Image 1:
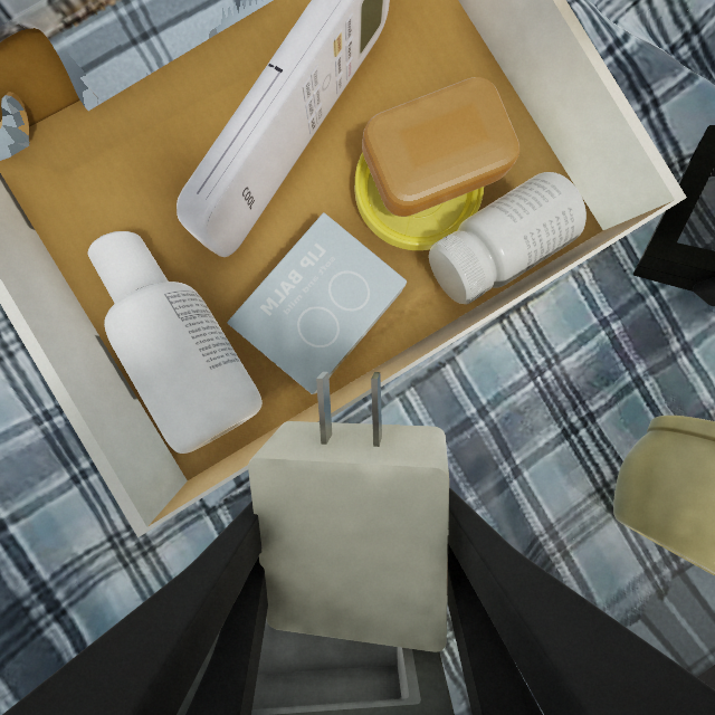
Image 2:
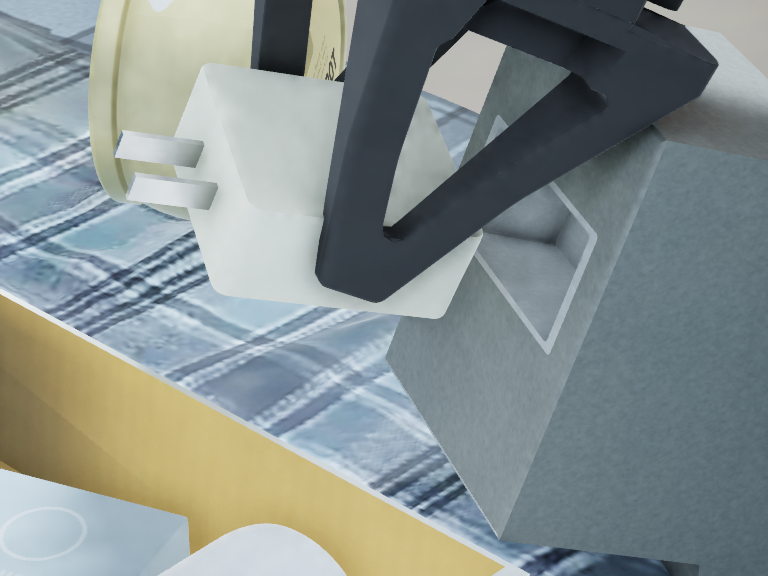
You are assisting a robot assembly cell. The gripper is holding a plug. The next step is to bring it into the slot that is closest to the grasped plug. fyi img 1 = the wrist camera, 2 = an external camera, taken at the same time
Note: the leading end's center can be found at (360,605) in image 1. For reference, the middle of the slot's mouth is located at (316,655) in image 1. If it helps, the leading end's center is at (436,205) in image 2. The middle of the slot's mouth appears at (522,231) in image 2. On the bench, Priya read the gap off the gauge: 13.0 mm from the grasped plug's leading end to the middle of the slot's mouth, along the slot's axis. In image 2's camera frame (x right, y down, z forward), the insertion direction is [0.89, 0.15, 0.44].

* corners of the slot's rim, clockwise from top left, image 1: (240,620), (396,610), (409,698), (215,712)
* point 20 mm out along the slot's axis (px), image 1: (311,598)
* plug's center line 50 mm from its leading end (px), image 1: (351,436)
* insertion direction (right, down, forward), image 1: [0.04, 0.96, 0.28]
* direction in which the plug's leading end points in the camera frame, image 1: [0.04, 0.97, 0.23]
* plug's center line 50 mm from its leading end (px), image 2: (201,174)
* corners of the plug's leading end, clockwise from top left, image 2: (426,94), (488,236), (446,320), (389,176)
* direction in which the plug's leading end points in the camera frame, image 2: [0.90, 0.10, 0.42]
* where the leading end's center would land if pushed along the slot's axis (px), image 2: (493,215)
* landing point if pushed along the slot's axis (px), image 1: (361,640)

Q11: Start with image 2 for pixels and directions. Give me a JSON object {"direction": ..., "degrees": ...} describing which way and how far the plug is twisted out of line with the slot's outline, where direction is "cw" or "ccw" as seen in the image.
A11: {"direction": "cw", "degrees": 12}

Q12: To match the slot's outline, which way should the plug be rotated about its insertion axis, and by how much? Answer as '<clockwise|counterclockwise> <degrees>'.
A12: counterclockwise 12

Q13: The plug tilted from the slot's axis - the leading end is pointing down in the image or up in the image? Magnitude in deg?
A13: up, 3°

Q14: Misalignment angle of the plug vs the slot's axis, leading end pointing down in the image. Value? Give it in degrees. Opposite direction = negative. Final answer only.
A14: -3

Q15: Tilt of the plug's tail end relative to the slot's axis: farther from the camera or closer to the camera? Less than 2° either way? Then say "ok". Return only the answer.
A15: ok

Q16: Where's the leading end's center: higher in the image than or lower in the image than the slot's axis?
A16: higher

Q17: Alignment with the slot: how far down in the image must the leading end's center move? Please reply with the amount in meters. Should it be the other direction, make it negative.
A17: 0.002

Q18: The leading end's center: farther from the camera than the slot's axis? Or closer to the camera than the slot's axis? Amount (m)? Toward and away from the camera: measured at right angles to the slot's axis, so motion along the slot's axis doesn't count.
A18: farther, 0.013 m

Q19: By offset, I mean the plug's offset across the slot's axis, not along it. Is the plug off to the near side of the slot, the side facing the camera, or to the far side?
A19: far

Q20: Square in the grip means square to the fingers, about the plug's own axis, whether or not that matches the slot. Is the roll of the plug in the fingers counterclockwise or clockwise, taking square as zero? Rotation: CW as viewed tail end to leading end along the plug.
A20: clockwise

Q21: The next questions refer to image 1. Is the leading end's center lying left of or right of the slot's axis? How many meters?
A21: right, 0.013 m

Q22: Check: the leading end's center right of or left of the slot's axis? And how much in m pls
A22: right, 0.013 m

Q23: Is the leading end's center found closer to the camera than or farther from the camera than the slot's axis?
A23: farther

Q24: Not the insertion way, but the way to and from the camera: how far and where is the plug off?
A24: 2 mm too far from the camera

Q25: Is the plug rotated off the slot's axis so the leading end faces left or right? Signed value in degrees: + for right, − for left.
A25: 0
